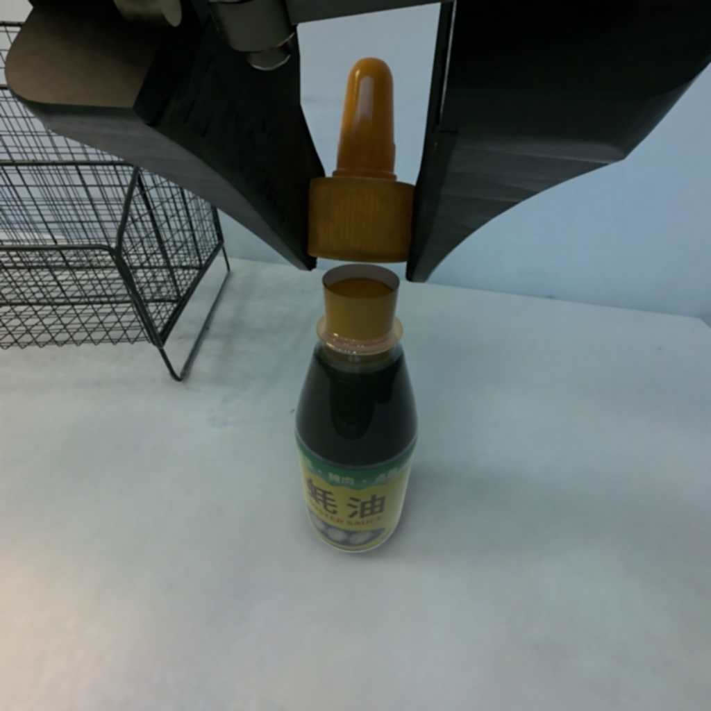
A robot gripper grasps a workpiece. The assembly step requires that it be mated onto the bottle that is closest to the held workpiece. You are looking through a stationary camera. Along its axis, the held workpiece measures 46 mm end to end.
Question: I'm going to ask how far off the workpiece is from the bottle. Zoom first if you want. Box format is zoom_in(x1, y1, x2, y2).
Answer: zoom_in(190, 0, 570, 380)
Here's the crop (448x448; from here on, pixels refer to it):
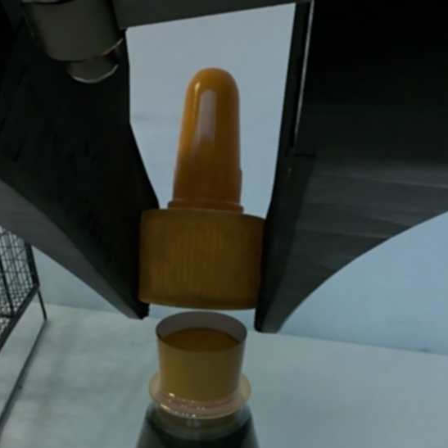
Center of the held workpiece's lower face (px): (199, 302)
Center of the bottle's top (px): (201, 329)
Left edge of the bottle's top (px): (155, 328)
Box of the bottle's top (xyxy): [155, 310, 247, 352]
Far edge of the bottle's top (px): (201, 310)
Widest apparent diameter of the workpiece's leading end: 123 px
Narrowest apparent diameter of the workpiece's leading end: 14 px
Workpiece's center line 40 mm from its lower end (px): (211, 107)
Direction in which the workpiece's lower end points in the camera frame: [-0.06, 0.92, 0.39]
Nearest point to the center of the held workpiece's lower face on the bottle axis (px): (202, 297)
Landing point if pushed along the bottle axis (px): (198, 335)

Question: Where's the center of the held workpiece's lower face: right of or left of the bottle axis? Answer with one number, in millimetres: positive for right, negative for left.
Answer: -1

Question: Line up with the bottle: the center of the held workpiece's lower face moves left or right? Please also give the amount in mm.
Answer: Right, 1 mm

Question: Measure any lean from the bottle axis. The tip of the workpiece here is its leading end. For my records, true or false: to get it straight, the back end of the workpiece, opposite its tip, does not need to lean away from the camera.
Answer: True

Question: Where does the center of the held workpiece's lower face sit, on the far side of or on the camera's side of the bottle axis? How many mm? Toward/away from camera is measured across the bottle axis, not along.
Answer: Camera's side, 3 mm

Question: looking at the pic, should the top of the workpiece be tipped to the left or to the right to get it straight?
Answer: left

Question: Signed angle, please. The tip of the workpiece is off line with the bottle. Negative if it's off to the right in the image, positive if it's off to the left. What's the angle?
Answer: 2°
